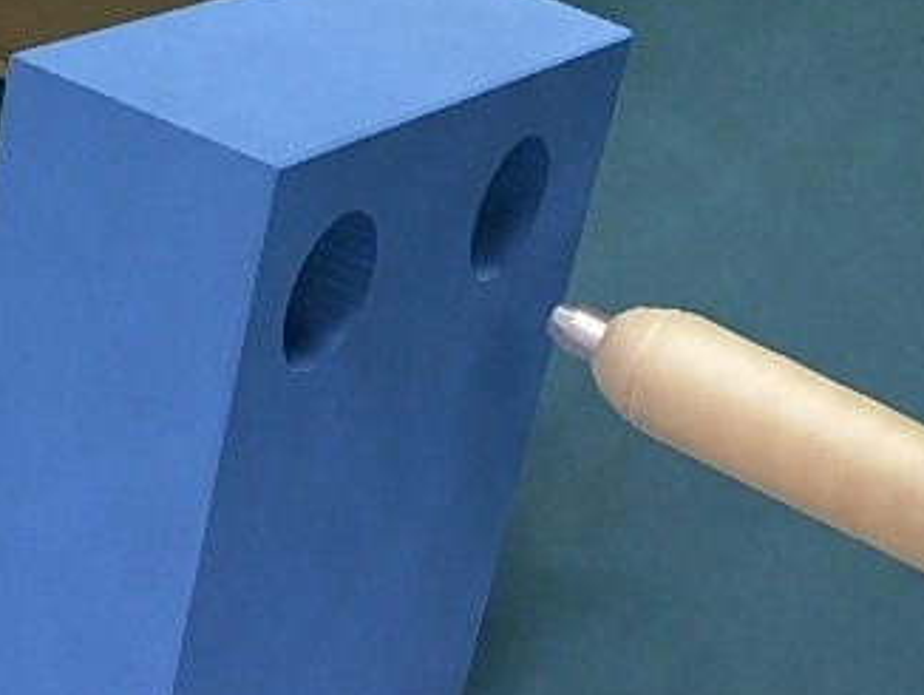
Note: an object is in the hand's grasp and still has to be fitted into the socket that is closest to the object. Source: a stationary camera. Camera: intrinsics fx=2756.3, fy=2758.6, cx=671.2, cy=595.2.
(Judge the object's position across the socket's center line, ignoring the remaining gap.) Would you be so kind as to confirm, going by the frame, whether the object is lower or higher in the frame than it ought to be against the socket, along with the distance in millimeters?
Lower, 8.2 mm

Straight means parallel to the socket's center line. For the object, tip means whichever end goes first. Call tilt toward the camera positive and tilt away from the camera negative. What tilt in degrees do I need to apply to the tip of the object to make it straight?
-3°

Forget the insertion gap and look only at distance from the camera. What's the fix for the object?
Move it toward the camera.

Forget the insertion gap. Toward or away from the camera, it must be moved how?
Toward the camera

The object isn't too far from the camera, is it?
Yes, it is.

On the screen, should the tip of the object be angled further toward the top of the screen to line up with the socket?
No
